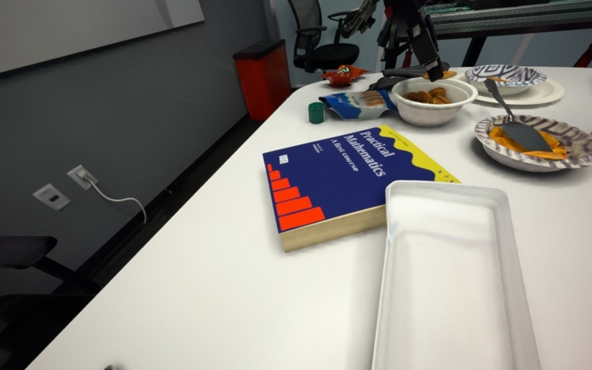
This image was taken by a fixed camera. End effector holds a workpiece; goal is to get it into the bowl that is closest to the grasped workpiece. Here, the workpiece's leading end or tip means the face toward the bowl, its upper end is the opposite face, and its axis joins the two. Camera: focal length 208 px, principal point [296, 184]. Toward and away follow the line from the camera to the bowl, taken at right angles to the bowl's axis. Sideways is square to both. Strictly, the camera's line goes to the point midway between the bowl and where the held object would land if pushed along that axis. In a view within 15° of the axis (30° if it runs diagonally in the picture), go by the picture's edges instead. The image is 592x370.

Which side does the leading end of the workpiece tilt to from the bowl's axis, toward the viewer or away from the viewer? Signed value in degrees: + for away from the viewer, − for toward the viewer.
6
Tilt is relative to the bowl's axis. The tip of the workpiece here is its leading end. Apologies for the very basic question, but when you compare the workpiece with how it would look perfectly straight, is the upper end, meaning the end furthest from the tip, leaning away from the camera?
No
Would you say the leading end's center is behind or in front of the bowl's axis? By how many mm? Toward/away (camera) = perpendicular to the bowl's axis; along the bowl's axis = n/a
Unclear from this view: somewhere between 25.0 mm in front and 3.0 mm in front. A closer look or another angle would help.
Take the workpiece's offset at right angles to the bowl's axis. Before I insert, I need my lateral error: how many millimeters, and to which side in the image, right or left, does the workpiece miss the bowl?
3.2 mm, right
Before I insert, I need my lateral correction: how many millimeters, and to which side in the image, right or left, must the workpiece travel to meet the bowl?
3.2 mm, left
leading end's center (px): [438, 76]
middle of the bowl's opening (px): [432, 89]
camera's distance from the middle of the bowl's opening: 55.8 cm
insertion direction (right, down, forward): [0.12, 0.71, 0.69]
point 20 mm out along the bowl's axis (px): [435, 79]
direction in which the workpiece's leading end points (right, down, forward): [0.26, 0.68, 0.69]
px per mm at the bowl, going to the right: 0.5
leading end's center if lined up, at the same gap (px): [437, 74]
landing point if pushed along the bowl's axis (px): [433, 91]
